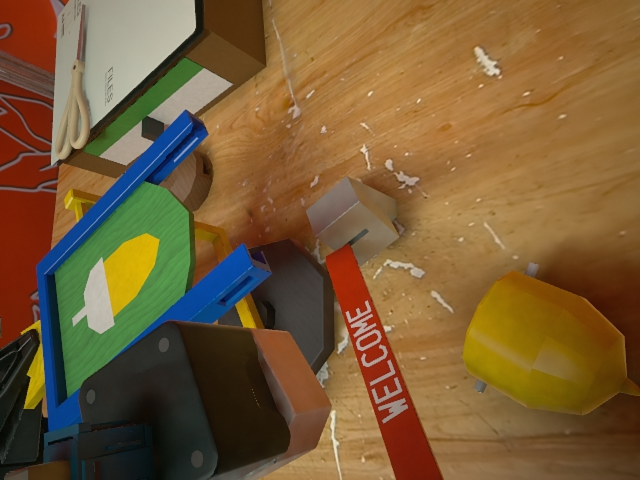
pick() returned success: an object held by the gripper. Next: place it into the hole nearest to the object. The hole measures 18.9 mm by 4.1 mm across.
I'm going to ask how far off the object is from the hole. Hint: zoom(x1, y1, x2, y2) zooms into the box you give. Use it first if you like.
zoom(230, 210, 380, 360)
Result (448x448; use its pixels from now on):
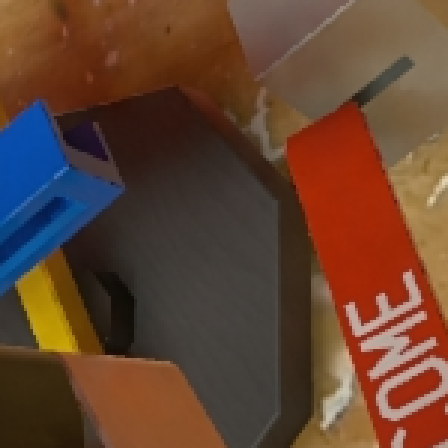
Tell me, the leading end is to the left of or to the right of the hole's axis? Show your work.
Leading end at (320, 120), hole at (375, 87)
Gap along the axis ≈ 3.1 mm
Pushed straight in, it lands at (316, 110)
Its miss has a component of 63.6 px to the left
Scale that way ≈ 4.85 px/mm
Offset = 63.6 / 4.85 = 13.1 mm
Answer: left
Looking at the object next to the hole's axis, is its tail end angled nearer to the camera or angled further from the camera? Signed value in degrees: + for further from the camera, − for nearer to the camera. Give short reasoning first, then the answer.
Leading end at (320, 120)
50 mm back along its center line: (388, 311)
If it were straight, that would be at (394, 308)
The difference has a component of 0.4 px further from the camera
At about 3.33 px/mm, that's 0.4 / 3.33 = 0.1 mm
Its tail end leans asin(0.1 / 50) = 0° that way
Answer: 0
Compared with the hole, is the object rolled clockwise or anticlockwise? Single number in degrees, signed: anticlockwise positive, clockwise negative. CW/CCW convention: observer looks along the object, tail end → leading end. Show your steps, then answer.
Across its leading end, its midline runs from (285, 141) to (355, 99)
Matched to the hole, that would run from (289, 144) to (351, 96)
So it's rolled about 9° clockwise
Answer: -9
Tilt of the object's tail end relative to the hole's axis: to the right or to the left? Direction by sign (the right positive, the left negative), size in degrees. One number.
-1
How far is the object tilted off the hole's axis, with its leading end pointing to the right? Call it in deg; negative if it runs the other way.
1
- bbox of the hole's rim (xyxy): [334, 54, 416, 119]
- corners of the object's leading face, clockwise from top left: (282, 138), (352, 97), (357, 102), (287, 143)
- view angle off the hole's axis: 46°
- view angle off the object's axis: 46°
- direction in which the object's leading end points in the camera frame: [-0.22, -0.66, 0.72]
